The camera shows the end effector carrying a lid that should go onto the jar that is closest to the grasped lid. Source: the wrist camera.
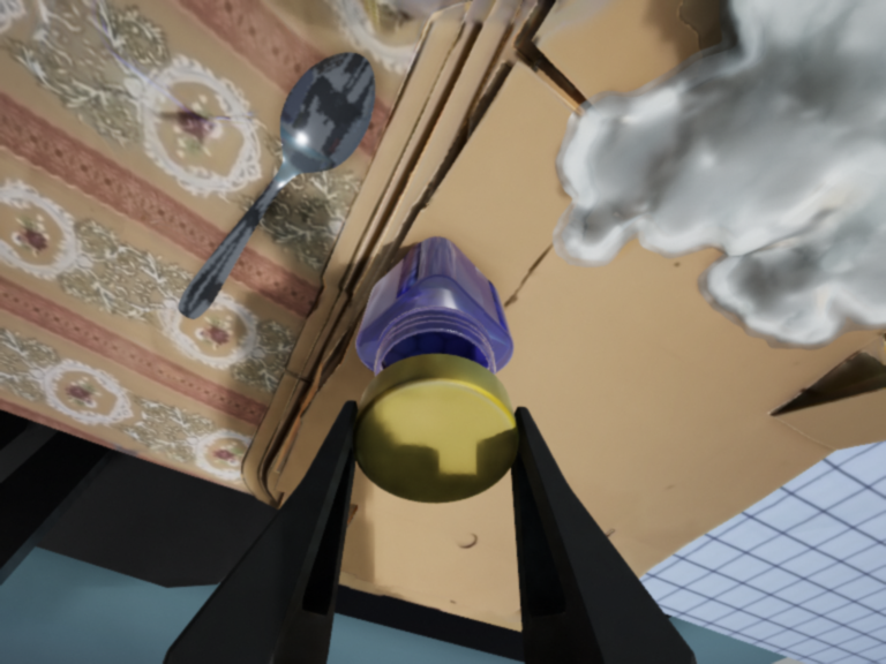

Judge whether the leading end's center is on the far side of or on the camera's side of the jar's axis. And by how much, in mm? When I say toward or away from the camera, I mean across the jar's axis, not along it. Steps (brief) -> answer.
Leading end at (435, 418), jar at (435, 379)
Gap along the axis ≈ 25.8 mm
Pushed straight on, it lands at (435, 375)
Its miss has a component of 3.9 px towards the camera
Scale that way ≈ 1.84 px/mm
Offset = 3.9 / 1.84 = 2.1 mm
So: Camera's side, 2.1 mm

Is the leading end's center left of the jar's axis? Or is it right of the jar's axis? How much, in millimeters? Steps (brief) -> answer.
Leading end at (435, 418), jar at (435, 379)
Gap along the axis ≈ 25.8 mm
Pushed straight on, it lands at (435, 375)
Its miss has a component of 0.8 px right
Scale that way ≈ 2.32 px/mm
Offset = 0.8 / 2.32 = 0.3 mm
So: Right, 0.3 mm

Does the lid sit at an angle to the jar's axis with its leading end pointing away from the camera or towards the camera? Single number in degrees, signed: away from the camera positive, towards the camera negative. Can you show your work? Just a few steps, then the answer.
If it were straight, the lid would be seen about 44° from end-on
It's seen about 41° from end-on
Its rear end leans 44 - 41 = 3° towards the camera, so its leading end points away from the camera
So: 3

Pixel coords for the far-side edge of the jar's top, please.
(434, 423)

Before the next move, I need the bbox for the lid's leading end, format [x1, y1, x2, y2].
[359, 353, 511, 472]

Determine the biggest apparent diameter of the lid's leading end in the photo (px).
152 px

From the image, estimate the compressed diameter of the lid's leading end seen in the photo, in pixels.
118 px

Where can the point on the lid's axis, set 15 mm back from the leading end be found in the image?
(435, 447)
